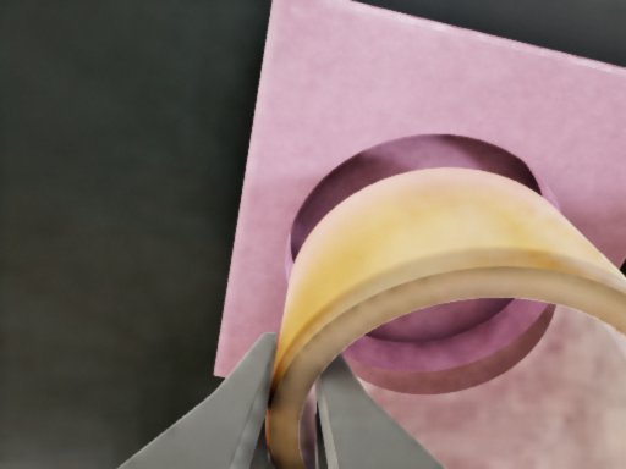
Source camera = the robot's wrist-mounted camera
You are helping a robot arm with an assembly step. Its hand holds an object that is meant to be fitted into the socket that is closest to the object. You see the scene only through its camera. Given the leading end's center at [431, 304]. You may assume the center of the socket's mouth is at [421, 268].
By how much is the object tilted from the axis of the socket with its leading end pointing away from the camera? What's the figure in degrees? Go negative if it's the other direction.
+0.7
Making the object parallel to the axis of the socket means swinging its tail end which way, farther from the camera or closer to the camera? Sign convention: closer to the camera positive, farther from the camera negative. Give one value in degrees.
-0.7
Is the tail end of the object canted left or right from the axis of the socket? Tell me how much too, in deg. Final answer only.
Right, 0.5°
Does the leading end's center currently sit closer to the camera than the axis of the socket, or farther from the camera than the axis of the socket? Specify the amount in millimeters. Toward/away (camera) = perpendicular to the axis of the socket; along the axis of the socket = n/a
Farther, 4 mm
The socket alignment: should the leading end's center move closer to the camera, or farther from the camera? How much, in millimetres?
Closer, 4 mm
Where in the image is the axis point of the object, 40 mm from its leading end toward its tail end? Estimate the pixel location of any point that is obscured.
[464, 413]
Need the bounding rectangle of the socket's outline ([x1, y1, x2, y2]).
[285, 133, 566, 372]
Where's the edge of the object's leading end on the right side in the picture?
[584, 267]
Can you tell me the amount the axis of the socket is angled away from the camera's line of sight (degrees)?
32.8°
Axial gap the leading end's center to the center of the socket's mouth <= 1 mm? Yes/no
No
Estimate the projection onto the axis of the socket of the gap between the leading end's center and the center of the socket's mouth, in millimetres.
13 mm
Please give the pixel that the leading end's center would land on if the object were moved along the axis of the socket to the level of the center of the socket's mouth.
[424, 280]
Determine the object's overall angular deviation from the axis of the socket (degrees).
0.9°
